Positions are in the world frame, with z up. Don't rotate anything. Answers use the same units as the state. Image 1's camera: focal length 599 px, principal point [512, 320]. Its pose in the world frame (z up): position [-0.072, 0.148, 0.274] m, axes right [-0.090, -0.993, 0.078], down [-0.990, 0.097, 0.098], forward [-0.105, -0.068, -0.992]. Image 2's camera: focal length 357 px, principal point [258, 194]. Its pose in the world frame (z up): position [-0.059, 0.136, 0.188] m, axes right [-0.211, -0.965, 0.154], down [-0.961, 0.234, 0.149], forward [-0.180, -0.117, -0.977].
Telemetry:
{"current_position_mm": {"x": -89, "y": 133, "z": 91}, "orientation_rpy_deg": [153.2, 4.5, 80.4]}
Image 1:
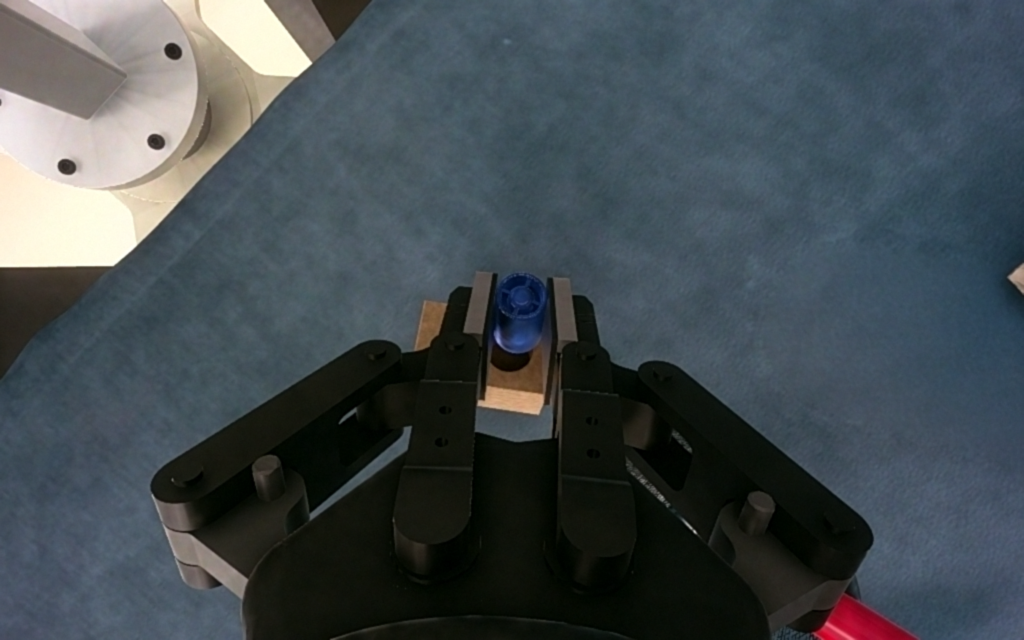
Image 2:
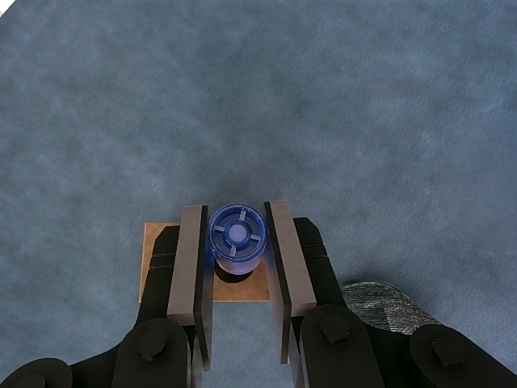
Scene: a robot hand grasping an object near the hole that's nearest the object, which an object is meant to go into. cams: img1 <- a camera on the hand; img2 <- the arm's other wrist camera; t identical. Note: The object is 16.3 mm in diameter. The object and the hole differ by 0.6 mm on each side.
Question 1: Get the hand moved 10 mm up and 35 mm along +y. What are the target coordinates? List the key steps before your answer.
Now at {"x": -89, "y": 133, "z": 91}
Move by {"x": 0, "y": 35, "z": 10}
x: -89 + 0 = -89
y: 133 + 35 = 168
z: 91 + 10 = 101
So: {"x": -89, "y": 168, "z": 101}

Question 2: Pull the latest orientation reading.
[153.2, 4.5, 80.4]

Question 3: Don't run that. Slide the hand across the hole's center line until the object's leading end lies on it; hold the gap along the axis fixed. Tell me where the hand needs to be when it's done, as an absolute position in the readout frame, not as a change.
{"x": -90, "y": 135, "z": 91}
